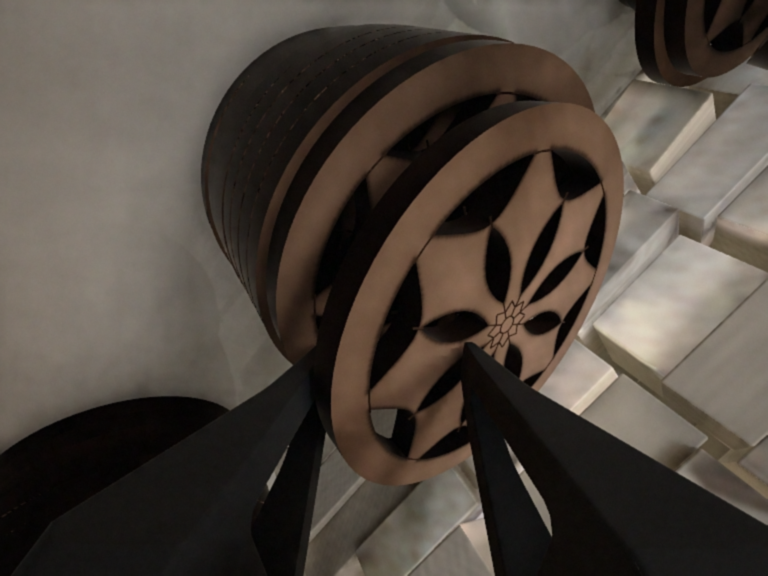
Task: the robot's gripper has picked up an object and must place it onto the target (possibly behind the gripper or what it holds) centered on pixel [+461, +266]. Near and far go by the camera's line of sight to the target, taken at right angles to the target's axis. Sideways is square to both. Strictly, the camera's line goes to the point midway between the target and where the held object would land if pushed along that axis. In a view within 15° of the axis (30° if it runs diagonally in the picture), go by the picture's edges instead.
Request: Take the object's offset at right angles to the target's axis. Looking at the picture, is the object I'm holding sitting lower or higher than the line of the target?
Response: lower

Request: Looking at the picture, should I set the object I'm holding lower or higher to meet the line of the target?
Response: higher

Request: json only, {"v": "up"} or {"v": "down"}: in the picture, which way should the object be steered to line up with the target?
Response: {"v": "up"}

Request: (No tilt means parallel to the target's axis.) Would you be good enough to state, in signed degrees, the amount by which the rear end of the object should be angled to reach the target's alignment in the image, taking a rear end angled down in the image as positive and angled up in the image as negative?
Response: +9°

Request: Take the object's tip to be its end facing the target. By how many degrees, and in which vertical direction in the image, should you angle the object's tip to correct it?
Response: 9° up

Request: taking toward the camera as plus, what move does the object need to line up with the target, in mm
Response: +9.4 mm

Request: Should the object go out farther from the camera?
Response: No

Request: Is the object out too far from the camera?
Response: Yes
